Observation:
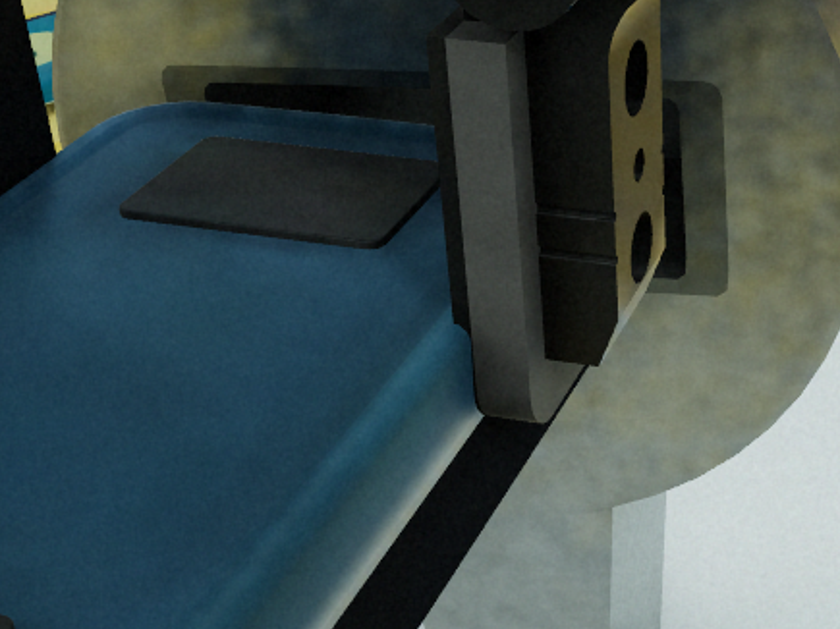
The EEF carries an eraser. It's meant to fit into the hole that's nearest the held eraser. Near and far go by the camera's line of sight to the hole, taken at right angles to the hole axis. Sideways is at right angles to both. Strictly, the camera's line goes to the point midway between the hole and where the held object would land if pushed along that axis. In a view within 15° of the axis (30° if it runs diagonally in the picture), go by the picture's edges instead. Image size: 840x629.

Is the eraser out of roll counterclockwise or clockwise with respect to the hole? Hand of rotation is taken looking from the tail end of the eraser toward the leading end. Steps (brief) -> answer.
Across its leading end, its midline runs from (199, 184) to (573, 230)
Matched to the hole, that would run from (200, 190) to (573, 223)
So it's rolled about 2° clockwise
Final answer: clockwise

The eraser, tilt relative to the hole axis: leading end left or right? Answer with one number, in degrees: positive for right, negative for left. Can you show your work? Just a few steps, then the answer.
Leading end at (381, 206)
50 mm back along its center line: (135, 455)
If it were straight, that would be at (180, 470)
The difference has a component of 45.4 px left
At about 11.73 px/mm, that's 45.4 / 11.73 = 3.9 mm
Its tail end leans asin(3.9 / 50) = 4° that way, so its leading end points right
Final answer: 4
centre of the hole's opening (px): (446, 180)
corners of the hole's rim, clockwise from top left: (201, 81), (677, 96), (689, 280), (240, 256)
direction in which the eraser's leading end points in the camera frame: [0.27, -0.50, 0.83]
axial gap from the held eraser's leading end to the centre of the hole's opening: 11.0 mm
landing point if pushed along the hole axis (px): (414, 163)
